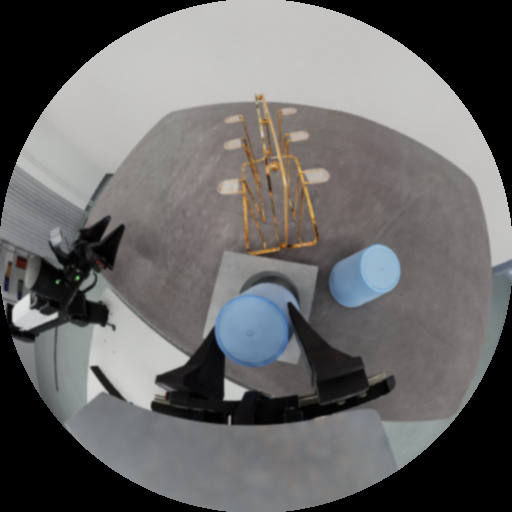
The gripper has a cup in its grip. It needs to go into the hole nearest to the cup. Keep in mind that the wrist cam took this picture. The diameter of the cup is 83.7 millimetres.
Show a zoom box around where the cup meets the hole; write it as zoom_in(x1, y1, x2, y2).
zoom_in(190, 230, 350, 390)
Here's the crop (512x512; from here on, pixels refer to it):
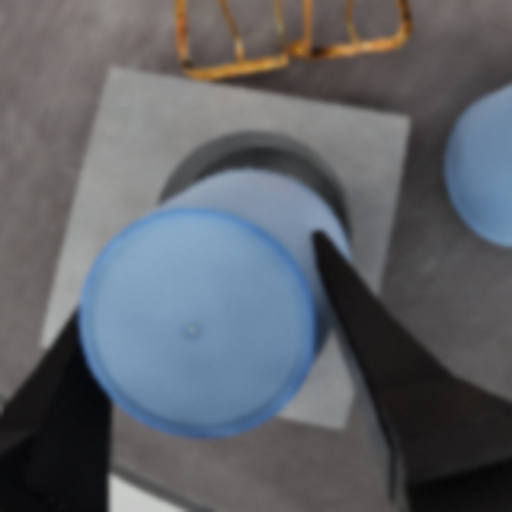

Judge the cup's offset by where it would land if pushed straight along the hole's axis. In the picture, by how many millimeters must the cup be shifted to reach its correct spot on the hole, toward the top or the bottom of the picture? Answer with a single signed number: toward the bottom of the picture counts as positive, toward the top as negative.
-18 mm

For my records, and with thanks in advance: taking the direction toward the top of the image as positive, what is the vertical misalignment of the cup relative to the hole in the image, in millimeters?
-18 mm

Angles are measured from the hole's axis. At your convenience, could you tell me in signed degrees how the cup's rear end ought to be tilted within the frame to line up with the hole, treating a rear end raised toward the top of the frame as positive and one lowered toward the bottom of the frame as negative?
+5°

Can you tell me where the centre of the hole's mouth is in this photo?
(251, 228)

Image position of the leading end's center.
(247, 270)

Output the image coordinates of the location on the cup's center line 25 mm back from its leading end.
(239, 278)

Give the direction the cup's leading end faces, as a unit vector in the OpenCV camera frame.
[0.18, 0.20, 0.96]

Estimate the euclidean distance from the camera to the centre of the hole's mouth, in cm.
24.4 cm

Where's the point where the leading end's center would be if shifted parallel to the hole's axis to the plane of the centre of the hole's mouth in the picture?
(250, 269)
